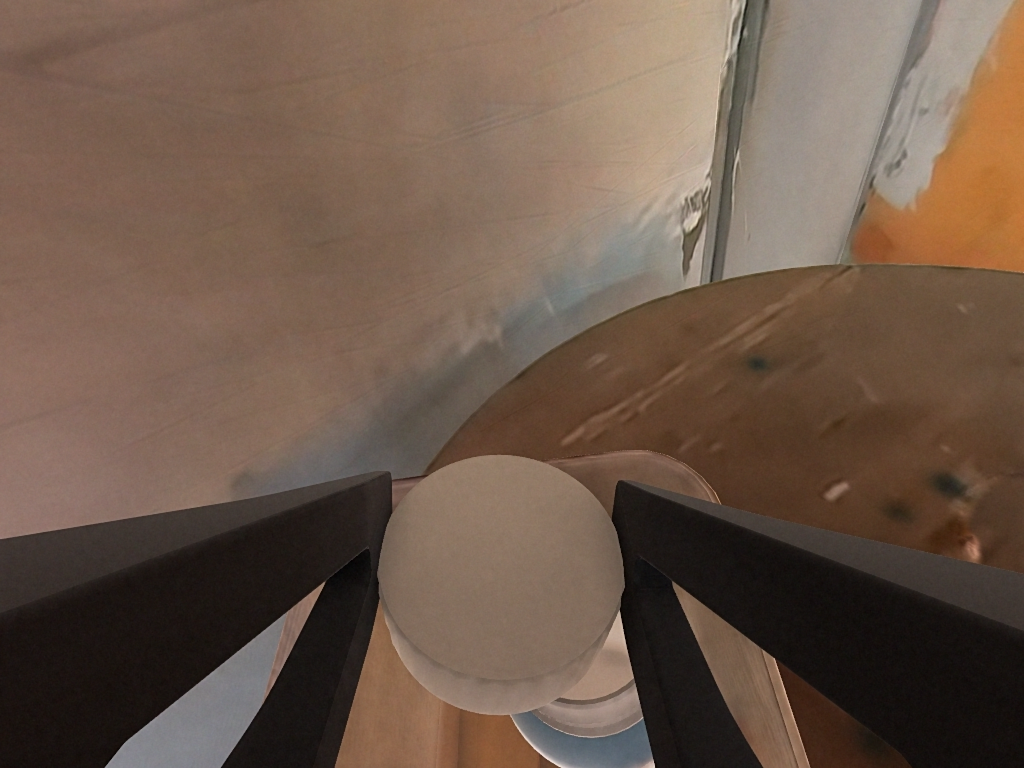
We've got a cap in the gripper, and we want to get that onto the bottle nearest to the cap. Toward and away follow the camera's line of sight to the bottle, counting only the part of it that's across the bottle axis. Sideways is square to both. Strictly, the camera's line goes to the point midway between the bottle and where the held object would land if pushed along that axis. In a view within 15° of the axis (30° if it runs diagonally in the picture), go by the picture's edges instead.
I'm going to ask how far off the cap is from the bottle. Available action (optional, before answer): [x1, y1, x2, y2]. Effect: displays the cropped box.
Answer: [190, 218, 740, 768]
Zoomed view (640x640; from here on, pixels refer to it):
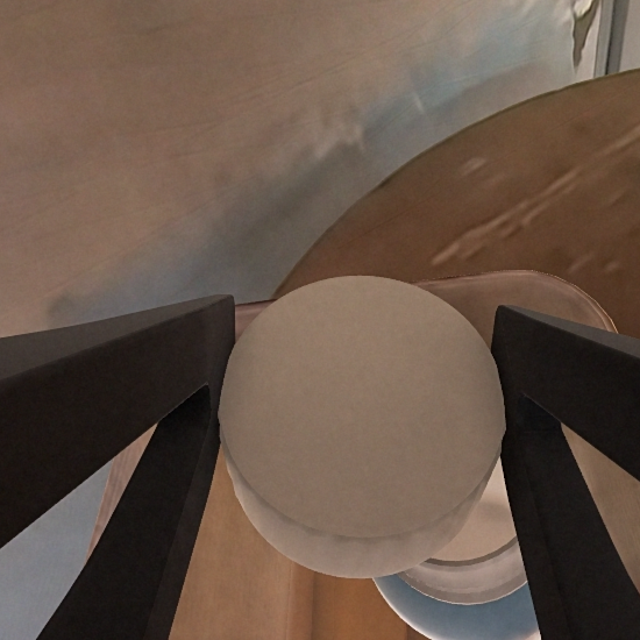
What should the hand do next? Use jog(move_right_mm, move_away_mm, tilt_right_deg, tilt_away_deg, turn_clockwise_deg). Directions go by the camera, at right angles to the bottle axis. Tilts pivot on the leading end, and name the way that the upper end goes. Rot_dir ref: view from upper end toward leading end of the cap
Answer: jog(11.4, -5.7, -17, -2, 0)
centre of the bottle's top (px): (447, 449)
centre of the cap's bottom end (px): (359, 428)
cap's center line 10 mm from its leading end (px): (362, 394)
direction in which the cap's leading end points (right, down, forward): [-0.06, 0.77, 0.64]
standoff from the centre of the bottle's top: 11 mm
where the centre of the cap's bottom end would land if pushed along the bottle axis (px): (373, 450)
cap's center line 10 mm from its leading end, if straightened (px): (344, 404)
